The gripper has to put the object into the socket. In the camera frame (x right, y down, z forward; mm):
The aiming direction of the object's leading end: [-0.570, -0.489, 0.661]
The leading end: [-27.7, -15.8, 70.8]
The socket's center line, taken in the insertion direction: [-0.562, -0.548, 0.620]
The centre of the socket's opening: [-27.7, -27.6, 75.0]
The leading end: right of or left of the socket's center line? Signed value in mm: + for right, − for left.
-6.1
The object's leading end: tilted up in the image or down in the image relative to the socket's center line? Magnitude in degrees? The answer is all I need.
down, 4°
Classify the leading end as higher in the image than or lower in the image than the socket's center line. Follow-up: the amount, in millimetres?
lower, 6.1 mm
